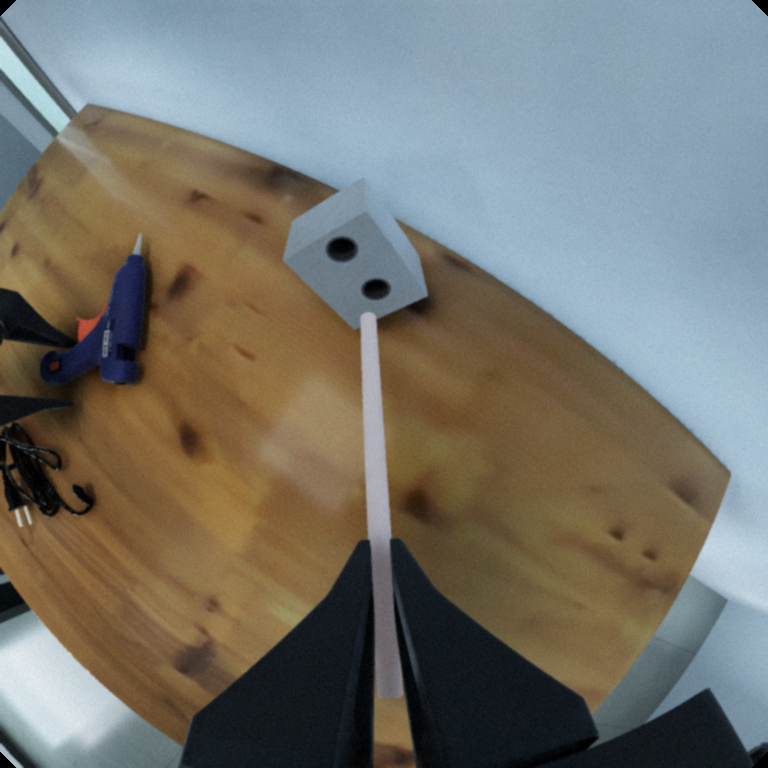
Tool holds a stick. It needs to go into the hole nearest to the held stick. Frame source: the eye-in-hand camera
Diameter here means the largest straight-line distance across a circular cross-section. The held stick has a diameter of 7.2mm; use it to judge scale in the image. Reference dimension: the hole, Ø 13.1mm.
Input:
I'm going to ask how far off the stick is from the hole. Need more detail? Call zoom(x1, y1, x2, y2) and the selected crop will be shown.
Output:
zoom(280, 240, 440, 400)
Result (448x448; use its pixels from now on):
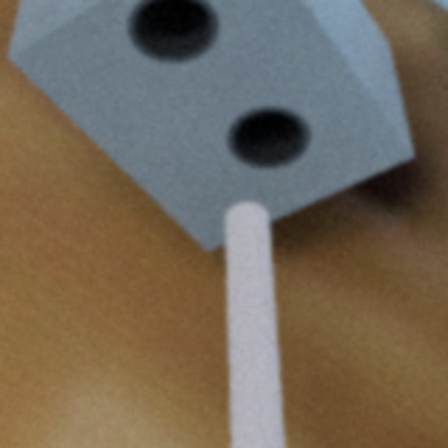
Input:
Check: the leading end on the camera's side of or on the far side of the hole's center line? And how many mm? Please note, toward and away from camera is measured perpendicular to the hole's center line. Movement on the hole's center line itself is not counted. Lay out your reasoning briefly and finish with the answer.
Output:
Leading end at [247, 216], hole at [269, 138]
Gap along the axis ≈ 27.6 mm
Pushed straight in, it lands at [241, 110]
Its miss has a component of 29.9 px towards the camera
Scale that way ≈ 4.03 px/mm
Offset = 29.9 / 4.03 = 7.4 mm
So: Camera's side, 7.4 mm
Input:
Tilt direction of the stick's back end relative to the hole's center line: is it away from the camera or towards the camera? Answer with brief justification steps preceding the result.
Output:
If it were straight, the stick would be seen about 46° from end-on
It's seen about 42° from end-on
Its back end leans 46 - 42 = 4° towards the camera, so its leading end points away from the camera
So: Towards
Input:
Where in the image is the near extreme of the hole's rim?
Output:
[267, 112]
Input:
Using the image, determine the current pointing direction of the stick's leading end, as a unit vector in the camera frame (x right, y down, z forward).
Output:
[-0.06, -0.79, 0.61]
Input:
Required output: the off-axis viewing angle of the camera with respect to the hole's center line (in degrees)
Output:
41°
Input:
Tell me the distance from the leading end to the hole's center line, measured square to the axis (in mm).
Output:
8.8 mm
